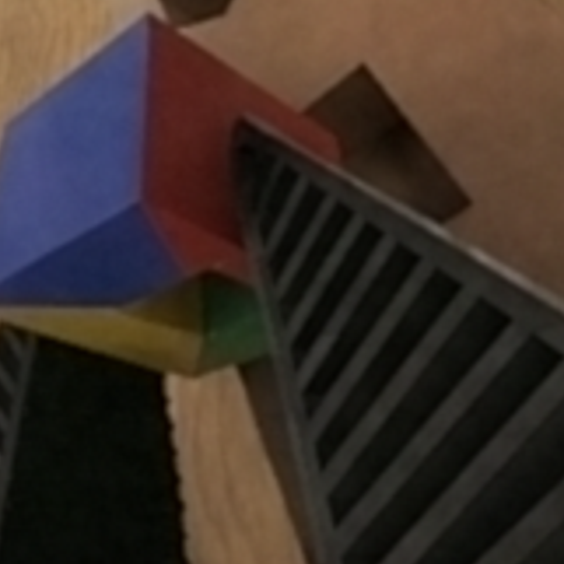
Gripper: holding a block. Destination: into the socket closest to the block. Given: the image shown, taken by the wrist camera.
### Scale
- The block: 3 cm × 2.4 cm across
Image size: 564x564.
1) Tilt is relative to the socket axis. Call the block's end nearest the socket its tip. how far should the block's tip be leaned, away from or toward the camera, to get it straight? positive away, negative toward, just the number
+12°
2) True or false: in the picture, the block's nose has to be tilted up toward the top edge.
True
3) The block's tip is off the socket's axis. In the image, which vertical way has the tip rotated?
Down
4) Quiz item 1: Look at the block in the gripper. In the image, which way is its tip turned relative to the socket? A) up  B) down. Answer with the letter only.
B
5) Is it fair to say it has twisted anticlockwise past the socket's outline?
No
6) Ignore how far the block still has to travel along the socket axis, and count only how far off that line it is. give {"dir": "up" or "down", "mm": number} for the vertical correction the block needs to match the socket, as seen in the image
{"dir": "up", "mm": 11}
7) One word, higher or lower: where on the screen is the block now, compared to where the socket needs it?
lower
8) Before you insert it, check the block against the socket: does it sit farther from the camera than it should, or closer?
Farther
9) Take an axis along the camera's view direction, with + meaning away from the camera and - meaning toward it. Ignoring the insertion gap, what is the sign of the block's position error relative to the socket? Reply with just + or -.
+
